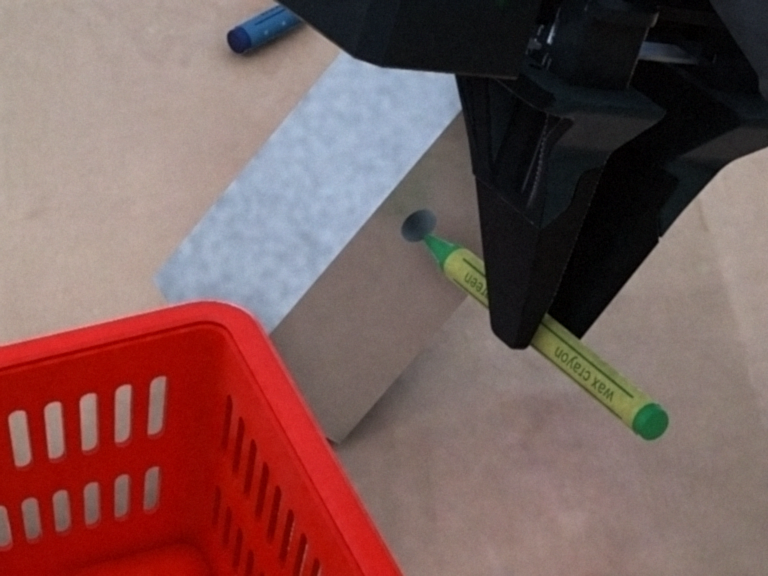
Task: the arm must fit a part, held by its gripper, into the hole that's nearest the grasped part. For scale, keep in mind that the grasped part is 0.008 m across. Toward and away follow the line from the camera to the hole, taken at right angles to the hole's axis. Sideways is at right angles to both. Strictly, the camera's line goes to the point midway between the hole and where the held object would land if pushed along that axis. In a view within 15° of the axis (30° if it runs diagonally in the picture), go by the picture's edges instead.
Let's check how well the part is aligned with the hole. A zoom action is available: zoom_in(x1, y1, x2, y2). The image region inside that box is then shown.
zoom_in(360, 170, 530, 340)
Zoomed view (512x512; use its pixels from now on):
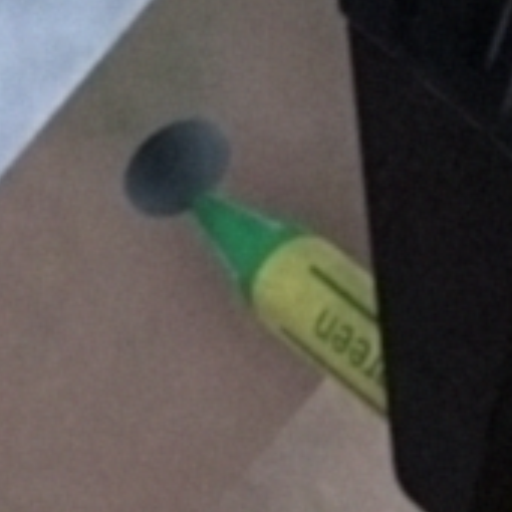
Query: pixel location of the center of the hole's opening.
(177, 168)
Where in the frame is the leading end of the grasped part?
(200, 203)
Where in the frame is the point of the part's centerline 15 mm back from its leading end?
(303, 288)
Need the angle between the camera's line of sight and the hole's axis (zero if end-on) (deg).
45
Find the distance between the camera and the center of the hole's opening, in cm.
69.9 cm
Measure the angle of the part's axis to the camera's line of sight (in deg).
43
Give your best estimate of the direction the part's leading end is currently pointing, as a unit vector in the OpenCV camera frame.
[-0.52, -0.45, 0.73]
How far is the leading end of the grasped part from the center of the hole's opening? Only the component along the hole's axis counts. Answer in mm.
3 mm
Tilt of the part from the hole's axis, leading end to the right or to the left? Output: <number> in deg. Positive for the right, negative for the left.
-8
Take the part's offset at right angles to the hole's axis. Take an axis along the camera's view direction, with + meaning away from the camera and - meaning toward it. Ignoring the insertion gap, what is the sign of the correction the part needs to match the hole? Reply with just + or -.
-
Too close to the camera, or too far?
Too far.
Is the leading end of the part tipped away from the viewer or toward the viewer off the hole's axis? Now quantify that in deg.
2° away
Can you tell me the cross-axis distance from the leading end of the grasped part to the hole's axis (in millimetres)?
2
